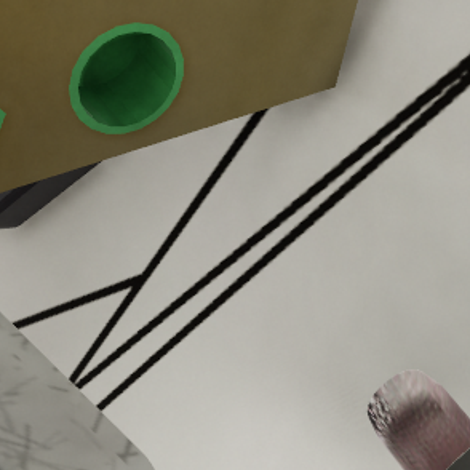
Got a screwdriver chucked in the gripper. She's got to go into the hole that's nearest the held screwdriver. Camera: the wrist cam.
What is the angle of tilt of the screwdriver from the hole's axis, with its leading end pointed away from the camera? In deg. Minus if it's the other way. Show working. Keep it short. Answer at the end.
If it were straight, the screwdriver would be seen about 80° from end-on
It's seen about 66° from end-on
Its tail end leans 80 - 66 = 14° toward the camera, so its leading end points away from the camera
=> +14
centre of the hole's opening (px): [129, 82]
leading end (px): [391, 389]
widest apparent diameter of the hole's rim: 105 px
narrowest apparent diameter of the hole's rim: 85 px
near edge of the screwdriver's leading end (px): [381, 377]
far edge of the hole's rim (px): [155, 112]
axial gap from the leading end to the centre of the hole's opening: 91.9 mm
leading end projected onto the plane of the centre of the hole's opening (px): [130, 82]
